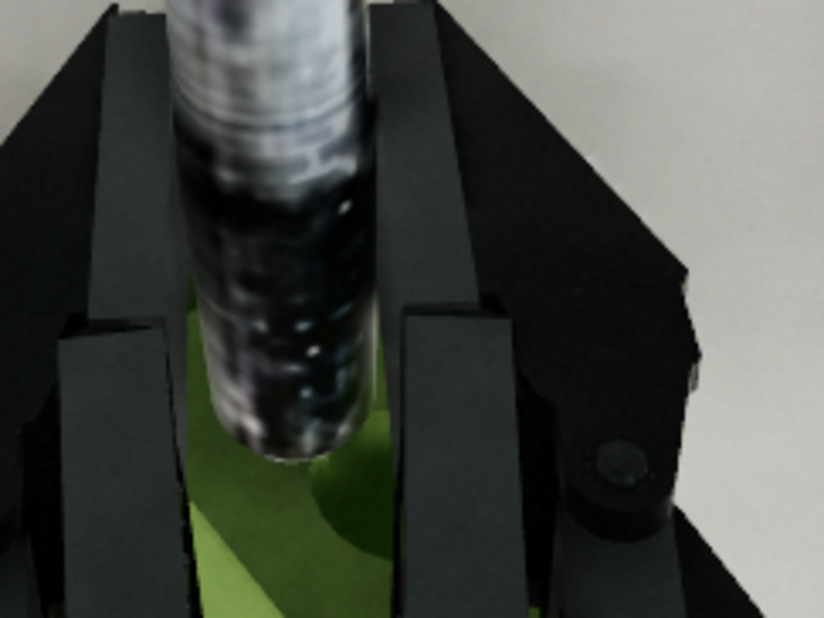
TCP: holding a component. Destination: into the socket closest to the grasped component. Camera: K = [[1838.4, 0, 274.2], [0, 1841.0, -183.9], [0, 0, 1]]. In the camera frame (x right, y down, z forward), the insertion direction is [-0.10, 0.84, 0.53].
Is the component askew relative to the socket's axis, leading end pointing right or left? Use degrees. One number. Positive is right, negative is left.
8
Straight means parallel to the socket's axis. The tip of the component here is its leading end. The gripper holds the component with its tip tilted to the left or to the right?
The tip is tilted to the right.
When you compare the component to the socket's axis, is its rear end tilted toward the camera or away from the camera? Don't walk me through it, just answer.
Toward
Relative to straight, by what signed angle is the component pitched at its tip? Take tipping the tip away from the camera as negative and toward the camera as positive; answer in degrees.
-2°
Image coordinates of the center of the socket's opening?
[399, 483]
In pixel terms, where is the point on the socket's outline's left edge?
[310, 463]
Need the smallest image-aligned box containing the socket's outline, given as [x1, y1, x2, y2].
[310, 411, 487, 561]
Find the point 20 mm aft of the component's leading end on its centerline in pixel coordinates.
[285, 272]
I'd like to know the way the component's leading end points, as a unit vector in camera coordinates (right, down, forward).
[0.05, 0.84, 0.55]
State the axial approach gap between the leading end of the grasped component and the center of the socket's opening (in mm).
9
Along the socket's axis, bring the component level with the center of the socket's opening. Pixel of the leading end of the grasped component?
[286, 468]
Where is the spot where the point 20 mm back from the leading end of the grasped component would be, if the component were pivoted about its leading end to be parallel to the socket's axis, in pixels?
[317, 270]
